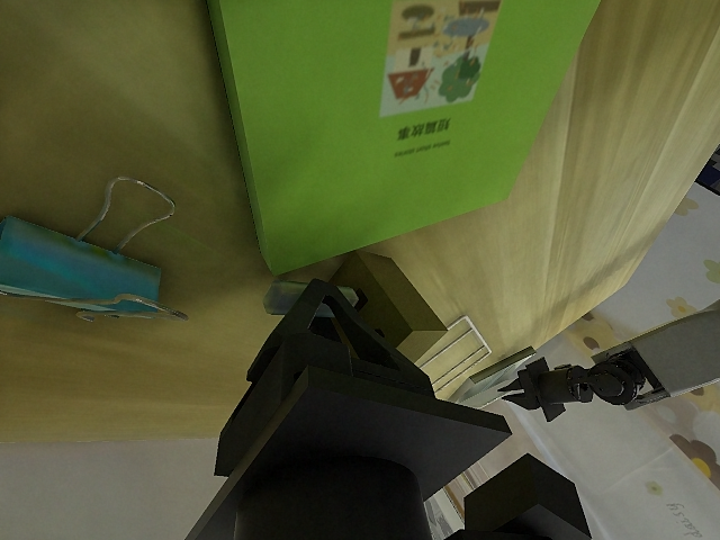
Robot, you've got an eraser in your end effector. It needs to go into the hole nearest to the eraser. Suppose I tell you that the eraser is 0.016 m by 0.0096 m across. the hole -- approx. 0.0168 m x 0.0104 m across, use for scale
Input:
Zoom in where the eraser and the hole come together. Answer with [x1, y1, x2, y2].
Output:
[270, 240, 410, 380]
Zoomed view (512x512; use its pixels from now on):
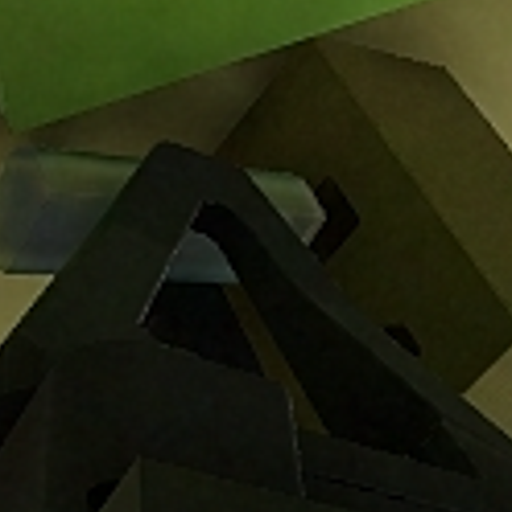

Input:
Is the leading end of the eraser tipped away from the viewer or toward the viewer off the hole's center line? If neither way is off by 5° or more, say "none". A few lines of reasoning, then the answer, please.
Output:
Leading end at [294, 230]
30 mm back along its center line: [130, 218]
If it were straight, that would be at [151, 218]
The difference has a component of 23.9 px away from the viewer
At about 4.77 px/mm, that's 23.9 / 4.77 = 5.0 mm
Its rear end leans asin(5.0 / 30) = 10° that way, so its leading end points toward the viewer
Final answer: Toward

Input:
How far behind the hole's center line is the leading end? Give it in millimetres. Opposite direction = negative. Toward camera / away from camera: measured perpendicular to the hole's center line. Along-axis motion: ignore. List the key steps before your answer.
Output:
Leading end at [294, 230], hole at [313, 233]
Gap along the axis ≈ 2.8 mm
Pushed straight in, it lands at [306, 231]
Its miss has a component of 7.2 px away from the viewer
Scale that way ≈ 4.79 px/mm
Offset = 7.2 / 4.79 = 1.5 mm
Final answer: 1.5

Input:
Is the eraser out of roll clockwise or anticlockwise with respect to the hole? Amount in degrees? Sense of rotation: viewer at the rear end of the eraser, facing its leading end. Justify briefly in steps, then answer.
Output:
Across its leading end, its midline runs from [272, 263] to [318, 196]
Matched to the hole, that would run from [271, 262] to [319, 197]
So it's rolled about 2° anticlockwise
Final answer: Anticlockwise, 2°

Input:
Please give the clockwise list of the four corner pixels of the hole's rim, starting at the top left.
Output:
[329, 172], [362, 221], [298, 293], [267, 244]

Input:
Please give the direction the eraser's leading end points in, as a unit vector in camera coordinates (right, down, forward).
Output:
[0.76, 0.12, 0.64]

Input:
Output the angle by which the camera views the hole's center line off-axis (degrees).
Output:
41°
